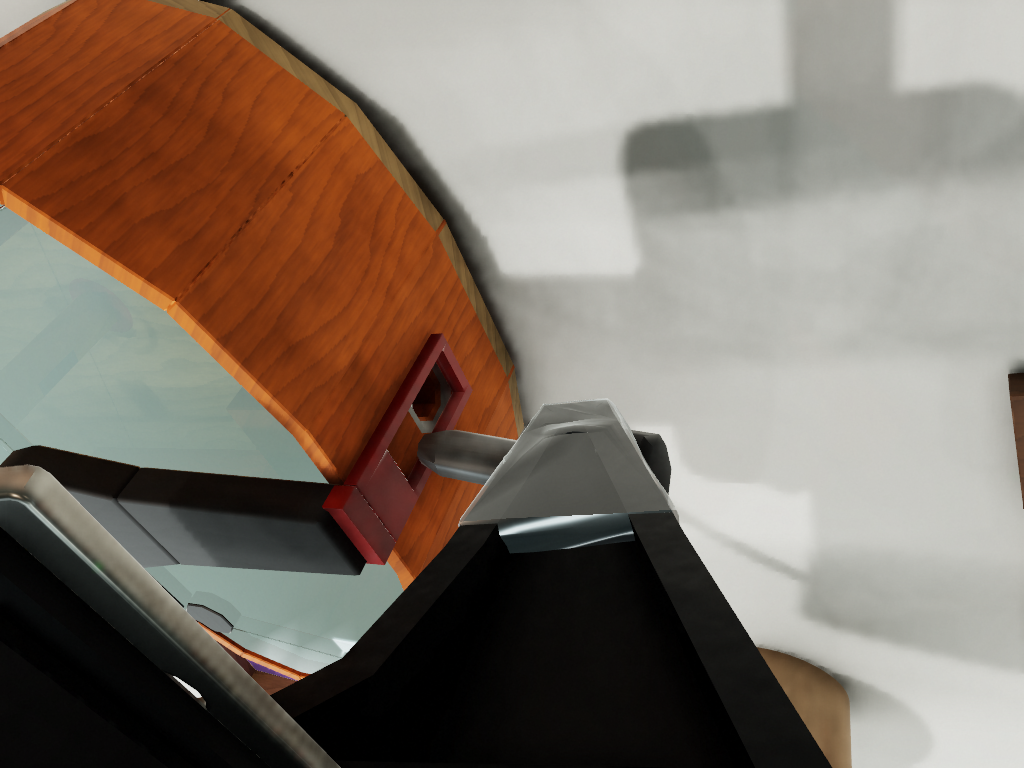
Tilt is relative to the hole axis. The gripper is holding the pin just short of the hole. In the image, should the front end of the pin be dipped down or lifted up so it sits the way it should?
down

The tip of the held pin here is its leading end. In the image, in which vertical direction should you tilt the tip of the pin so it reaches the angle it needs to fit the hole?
Down

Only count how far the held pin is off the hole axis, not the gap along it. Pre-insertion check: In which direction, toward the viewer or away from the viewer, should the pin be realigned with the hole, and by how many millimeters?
Away from the viewer, 8.1 mm

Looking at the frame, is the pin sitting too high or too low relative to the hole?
Too low

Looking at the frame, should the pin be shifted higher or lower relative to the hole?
Higher

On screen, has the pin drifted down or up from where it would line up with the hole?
Down
